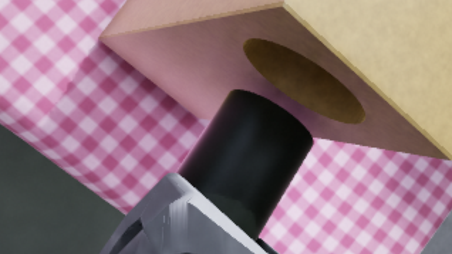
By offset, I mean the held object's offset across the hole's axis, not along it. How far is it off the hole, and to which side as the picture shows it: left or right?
1.2 mm to the left
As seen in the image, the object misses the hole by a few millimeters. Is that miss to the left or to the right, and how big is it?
To the left, 1.2 mm
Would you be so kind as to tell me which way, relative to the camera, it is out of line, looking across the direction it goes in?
Away from the camera
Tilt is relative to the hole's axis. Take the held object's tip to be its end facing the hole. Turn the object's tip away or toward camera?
toward
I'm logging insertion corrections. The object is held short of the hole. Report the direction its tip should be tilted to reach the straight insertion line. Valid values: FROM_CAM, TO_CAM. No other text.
TO_CAM
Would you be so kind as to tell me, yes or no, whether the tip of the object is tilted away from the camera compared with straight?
Yes
